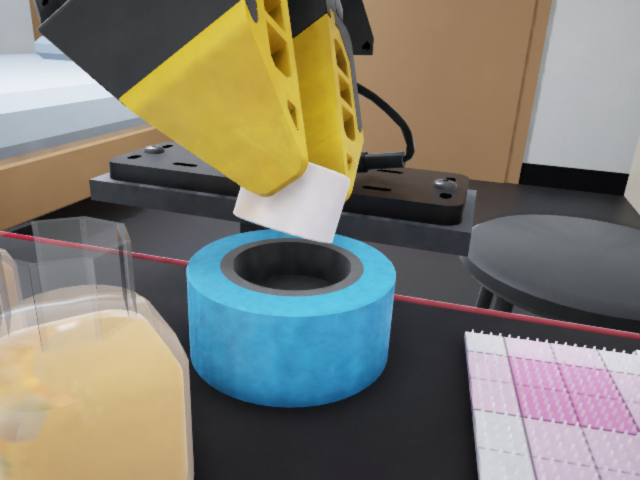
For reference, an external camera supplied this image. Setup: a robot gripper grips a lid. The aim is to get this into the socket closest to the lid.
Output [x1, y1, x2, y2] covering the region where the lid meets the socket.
[160, 110, 400, 350]
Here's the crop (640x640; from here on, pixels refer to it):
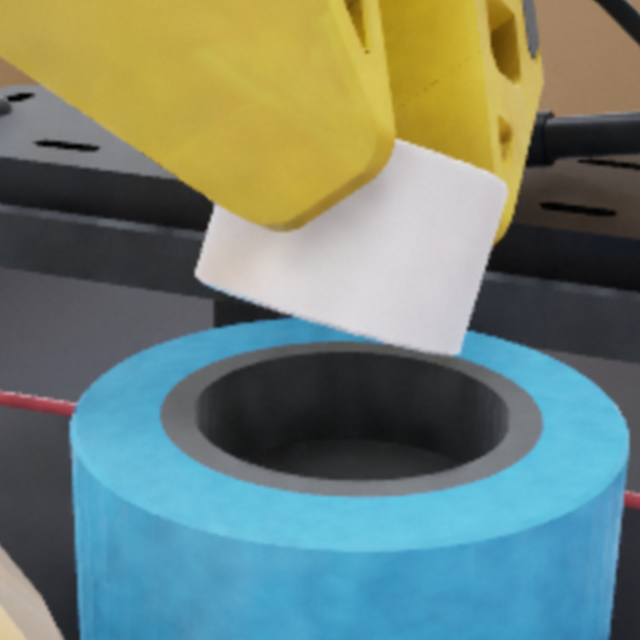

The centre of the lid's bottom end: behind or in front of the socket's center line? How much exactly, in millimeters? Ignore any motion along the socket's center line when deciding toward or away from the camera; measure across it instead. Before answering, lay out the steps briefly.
Bottom at (327, 317), socket at (353, 410)
Gap along the axis ≈ 10.6 mm
Pushed straight in, it lands at (324, 411)
Its miss has a component of 1.9 px toward the viewer
Scale that way ≈ 3.8 px/mm
Offset = 1.9 / 3.8 = 0.5 mm
=> In front, 0.5 mm

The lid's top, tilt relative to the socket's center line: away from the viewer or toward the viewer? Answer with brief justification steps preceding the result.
If it were straight, the lid would be seen about 70° from end-on
It's seen about 86° from end-on
Its top leans 86 - 70 = 16° away from the viewer, so its bottom points toward the viewer
=> Away

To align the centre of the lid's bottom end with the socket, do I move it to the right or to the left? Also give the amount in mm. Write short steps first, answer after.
Bottom at (327, 317), socket at (353, 410)
Gap along the axis ≈ 10.6 mm
Pushed straight in, it lands at (324, 411)
Its miss has a component of 28.3 px to the left
Scale that way ≈ 9.42 px/mm
Offset = 28.3 / 9.42 = 3.0 mm
=> Right, 3.0 mm

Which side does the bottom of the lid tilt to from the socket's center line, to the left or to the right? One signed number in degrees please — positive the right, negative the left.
-15
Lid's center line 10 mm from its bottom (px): (354, 224)
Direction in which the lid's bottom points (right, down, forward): [-0.29, 0.96, 0.06]
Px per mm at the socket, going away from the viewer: 3.8
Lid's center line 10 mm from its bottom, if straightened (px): (329, 224)
